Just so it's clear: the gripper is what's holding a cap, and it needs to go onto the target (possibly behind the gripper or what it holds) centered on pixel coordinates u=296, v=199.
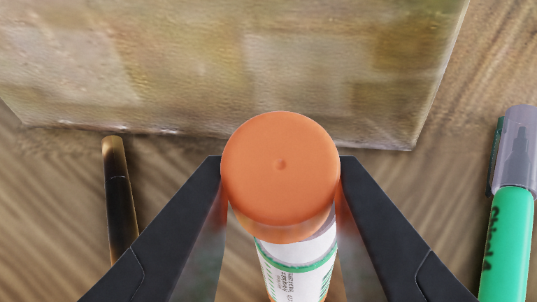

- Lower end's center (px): (281, 193)
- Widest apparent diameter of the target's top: 90 px
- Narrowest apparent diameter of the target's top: 83 px
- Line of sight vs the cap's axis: 15 deg
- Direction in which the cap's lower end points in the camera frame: [0.04, 0.34, 0.94]
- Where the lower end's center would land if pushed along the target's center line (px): (282, 197)
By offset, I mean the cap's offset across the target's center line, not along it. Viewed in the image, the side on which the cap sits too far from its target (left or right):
Left
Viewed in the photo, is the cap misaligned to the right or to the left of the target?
Left
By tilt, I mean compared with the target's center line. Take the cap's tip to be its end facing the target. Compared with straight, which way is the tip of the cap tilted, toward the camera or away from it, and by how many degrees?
Away from the camera, 8°
